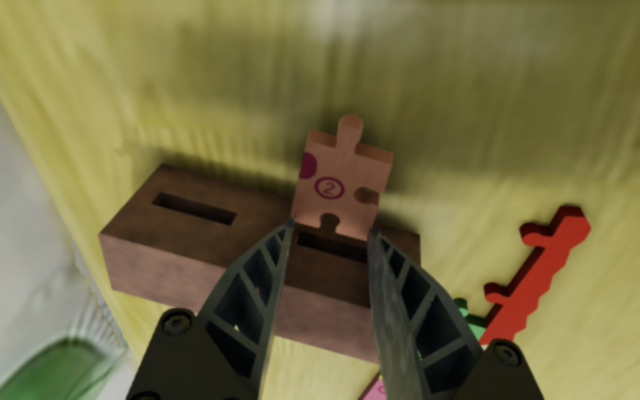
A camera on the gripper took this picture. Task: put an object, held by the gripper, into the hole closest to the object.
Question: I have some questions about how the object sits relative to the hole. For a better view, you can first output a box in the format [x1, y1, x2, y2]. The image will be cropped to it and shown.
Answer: [170, 20, 450, 300]
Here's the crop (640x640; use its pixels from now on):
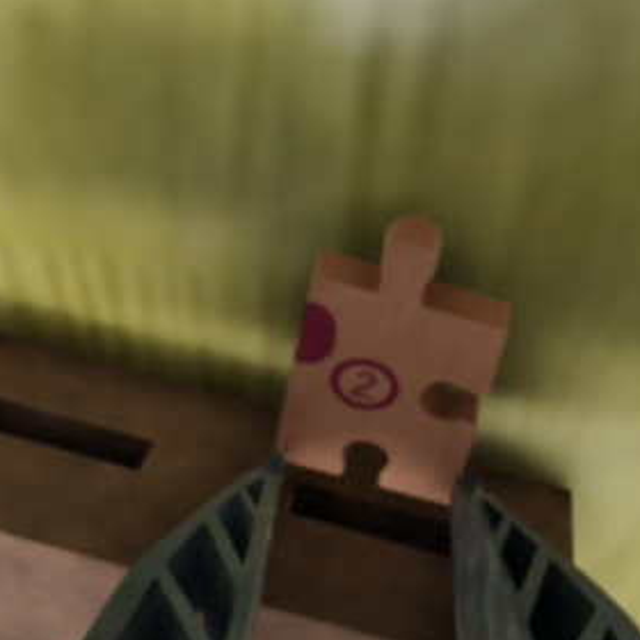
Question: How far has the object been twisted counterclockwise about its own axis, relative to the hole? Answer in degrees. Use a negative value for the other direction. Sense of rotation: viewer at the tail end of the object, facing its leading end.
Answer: 1
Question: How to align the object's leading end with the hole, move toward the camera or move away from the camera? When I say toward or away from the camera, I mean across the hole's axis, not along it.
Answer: Toward
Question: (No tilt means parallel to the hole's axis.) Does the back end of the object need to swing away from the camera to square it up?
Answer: Yes
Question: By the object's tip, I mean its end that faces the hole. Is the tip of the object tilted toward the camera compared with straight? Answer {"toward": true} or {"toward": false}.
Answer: {"toward": false}
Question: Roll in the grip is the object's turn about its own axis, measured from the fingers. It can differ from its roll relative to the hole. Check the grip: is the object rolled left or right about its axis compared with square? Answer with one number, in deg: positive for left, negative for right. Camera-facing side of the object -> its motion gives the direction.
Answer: 8
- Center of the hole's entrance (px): (381, 521)
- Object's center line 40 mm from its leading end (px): (427, 283)
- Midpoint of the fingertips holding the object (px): (373, 431)
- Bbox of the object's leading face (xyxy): [271, 431, 454, 506]
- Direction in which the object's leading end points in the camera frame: [-0.19, 0.67, 0.72]
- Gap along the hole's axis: 9 mm
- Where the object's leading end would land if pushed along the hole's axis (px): (354, 502)
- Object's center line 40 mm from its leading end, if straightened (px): (427, 266)
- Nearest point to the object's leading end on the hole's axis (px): (393, 487)
